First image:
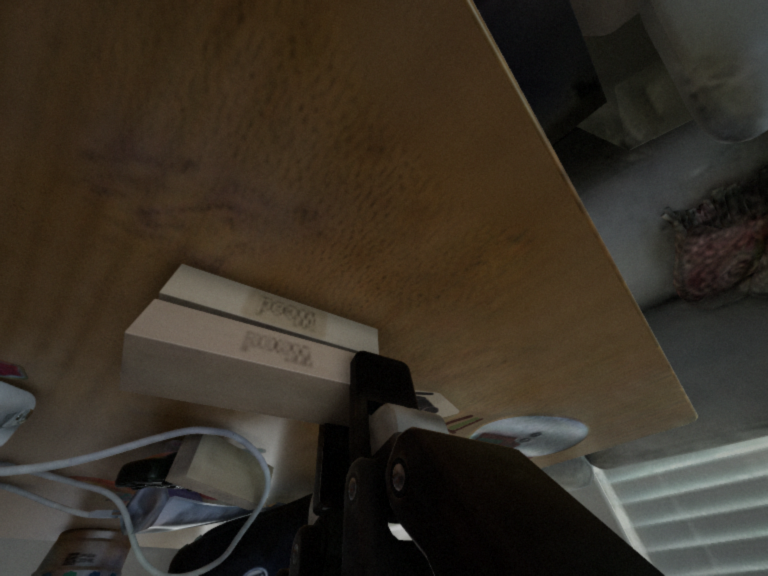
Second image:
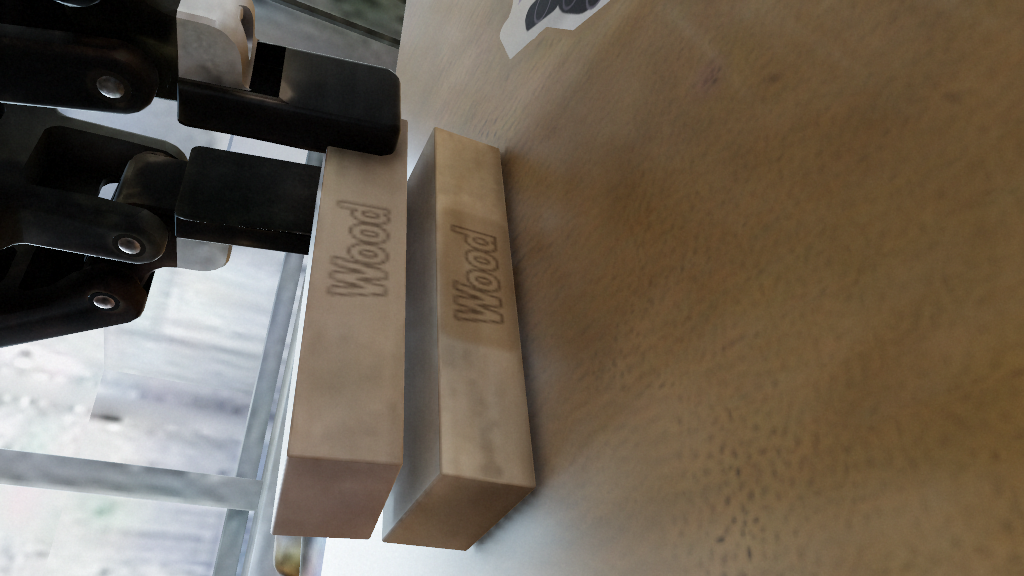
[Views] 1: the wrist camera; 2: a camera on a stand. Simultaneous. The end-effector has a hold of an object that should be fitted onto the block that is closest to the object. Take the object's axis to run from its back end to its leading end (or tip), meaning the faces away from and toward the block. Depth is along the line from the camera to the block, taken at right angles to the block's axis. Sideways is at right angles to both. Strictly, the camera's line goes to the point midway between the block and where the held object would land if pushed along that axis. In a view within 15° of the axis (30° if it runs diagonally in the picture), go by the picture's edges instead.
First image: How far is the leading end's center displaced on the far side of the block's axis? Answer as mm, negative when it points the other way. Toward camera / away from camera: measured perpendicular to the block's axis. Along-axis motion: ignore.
-0.2

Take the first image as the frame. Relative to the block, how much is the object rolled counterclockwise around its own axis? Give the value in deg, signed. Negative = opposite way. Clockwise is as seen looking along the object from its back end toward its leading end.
1

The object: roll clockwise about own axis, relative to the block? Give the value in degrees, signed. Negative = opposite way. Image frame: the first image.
-1

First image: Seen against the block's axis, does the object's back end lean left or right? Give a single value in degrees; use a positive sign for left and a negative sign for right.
-1

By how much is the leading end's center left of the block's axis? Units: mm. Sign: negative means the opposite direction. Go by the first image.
-0.4

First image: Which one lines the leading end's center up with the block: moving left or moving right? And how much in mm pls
0.4 mm left

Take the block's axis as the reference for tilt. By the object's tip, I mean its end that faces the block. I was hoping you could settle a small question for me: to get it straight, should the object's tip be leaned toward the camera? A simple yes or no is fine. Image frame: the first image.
Yes

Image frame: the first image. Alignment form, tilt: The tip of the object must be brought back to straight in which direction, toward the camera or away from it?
The tip must be brought back 8° toward the camera.
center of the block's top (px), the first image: [273, 348]
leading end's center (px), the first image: [272, 356]
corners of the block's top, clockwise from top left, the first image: [157, 290], [380, 356], [352, 388], [152, 339]
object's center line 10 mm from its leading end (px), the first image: [266, 379]
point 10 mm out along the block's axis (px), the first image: [266, 372]
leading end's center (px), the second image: [391, 303]
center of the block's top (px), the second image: [410, 308]
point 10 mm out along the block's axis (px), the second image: [355, 295]
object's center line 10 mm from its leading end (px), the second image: [333, 294]
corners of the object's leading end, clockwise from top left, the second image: [408, 119], [403, 464], [370, 540], [384, 208]
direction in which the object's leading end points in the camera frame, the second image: [0.95, 0.15, 0.29]
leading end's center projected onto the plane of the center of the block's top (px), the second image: [410, 307]
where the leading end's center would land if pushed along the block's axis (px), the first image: [274, 348]

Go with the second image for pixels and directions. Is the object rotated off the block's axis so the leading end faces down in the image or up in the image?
up

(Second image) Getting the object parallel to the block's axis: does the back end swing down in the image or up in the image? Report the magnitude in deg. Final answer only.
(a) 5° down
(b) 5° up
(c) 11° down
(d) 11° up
b
